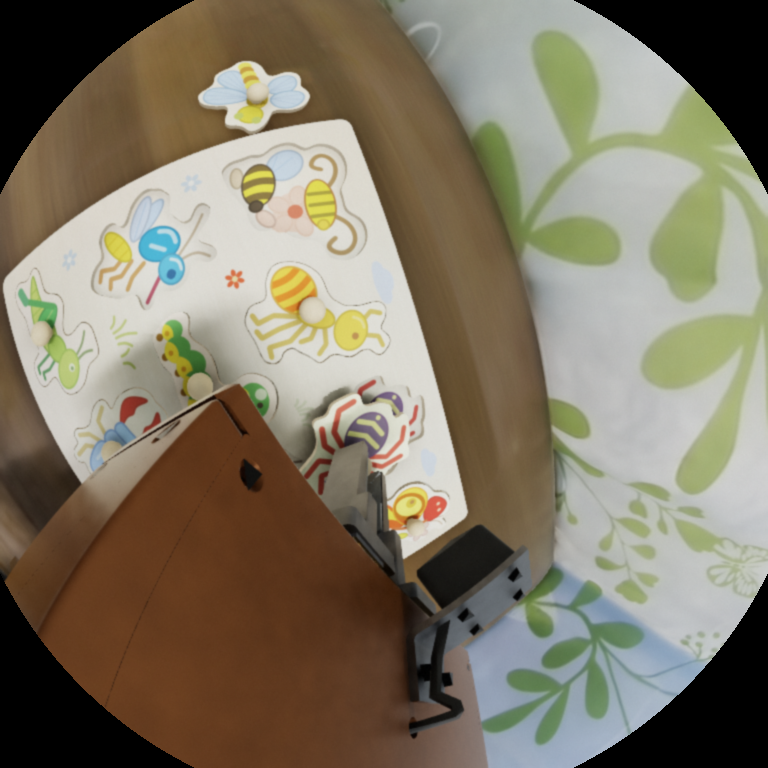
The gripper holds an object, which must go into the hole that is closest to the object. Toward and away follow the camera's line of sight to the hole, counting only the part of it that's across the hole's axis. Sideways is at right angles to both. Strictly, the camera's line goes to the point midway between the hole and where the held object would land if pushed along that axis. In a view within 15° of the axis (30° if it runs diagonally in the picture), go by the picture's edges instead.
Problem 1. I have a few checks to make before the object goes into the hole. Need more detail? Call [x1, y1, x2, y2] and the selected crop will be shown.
[180, 290, 460, 570]
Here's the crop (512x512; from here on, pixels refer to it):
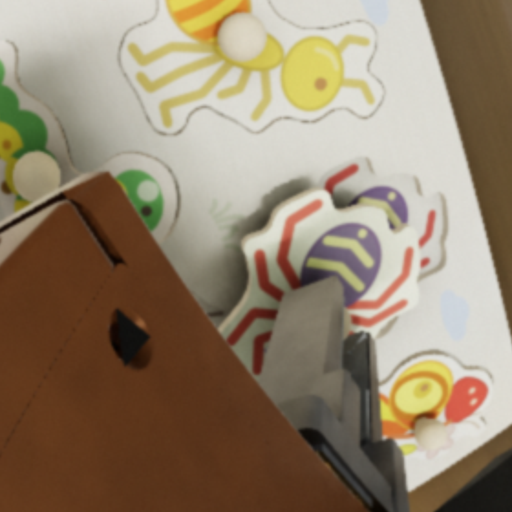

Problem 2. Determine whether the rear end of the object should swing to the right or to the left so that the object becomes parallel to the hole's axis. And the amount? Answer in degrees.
left, 1°

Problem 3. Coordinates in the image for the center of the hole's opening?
(364, 259)

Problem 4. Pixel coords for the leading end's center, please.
(323, 295)

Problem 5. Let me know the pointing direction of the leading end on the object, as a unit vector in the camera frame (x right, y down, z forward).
[-0.43, -0.20, 0.88]

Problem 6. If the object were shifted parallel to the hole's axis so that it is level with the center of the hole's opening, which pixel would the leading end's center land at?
(311, 281)

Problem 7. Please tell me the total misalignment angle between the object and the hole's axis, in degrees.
1°

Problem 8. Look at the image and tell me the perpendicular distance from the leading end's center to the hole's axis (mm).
18 mm
